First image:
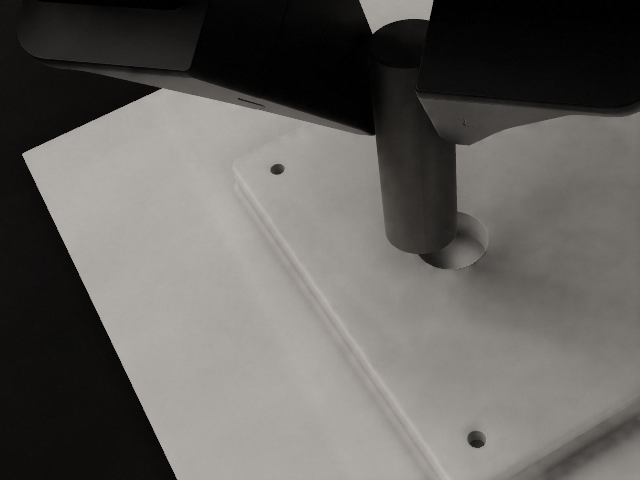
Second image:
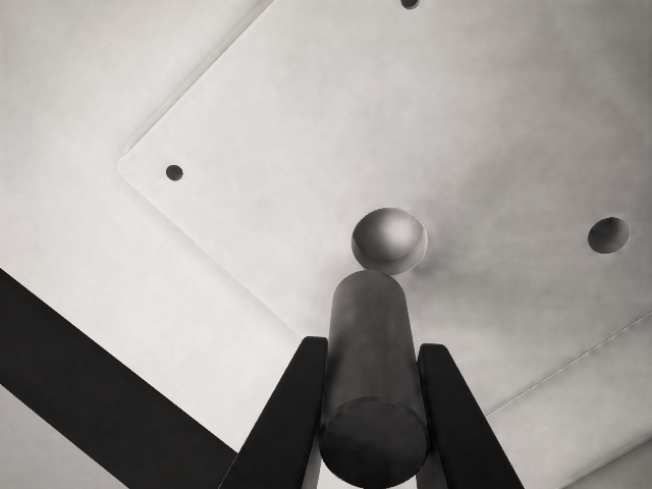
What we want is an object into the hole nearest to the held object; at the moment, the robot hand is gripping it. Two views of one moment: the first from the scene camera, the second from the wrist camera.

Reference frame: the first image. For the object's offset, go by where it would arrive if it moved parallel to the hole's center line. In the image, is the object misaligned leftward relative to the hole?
Yes
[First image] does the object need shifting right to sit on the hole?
yes
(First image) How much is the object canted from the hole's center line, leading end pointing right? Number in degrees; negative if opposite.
-1.0
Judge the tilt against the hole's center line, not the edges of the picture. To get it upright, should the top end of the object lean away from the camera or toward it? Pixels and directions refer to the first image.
toward
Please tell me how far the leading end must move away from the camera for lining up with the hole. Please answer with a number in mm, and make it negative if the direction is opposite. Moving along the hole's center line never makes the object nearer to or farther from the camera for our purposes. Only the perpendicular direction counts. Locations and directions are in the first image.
6.9
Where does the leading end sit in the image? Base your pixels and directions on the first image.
[421, 229]
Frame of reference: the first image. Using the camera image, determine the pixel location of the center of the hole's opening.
[450, 239]
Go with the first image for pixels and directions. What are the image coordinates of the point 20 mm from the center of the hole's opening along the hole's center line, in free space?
[447, 183]
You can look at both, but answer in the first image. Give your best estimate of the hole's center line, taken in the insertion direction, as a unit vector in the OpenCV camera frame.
[0.14, 0.61, 0.78]
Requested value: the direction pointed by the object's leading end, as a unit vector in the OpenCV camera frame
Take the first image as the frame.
[0.12, 0.70, 0.70]
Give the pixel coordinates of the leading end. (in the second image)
[368, 303]
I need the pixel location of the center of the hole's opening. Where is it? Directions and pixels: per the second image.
[389, 242]
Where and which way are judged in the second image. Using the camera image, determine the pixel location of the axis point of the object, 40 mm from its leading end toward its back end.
[372, 409]
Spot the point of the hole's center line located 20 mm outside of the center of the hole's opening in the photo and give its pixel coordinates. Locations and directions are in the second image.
[394, 286]
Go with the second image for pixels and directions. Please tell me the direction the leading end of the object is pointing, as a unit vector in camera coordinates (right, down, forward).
[0.05, -0.33, 0.94]
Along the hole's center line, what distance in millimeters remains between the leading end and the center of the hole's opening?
13.2 mm
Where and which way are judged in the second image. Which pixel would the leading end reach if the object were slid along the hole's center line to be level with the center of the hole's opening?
[367, 274]
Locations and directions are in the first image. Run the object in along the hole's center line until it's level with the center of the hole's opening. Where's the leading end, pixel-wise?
[424, 264]
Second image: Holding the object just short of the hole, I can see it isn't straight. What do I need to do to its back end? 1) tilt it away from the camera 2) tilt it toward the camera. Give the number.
1
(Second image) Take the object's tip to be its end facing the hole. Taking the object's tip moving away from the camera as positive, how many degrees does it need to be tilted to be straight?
-6.9°
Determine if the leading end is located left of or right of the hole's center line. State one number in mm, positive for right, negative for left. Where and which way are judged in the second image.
-5.6
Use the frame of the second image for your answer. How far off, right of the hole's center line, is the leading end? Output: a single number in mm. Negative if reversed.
-5.6
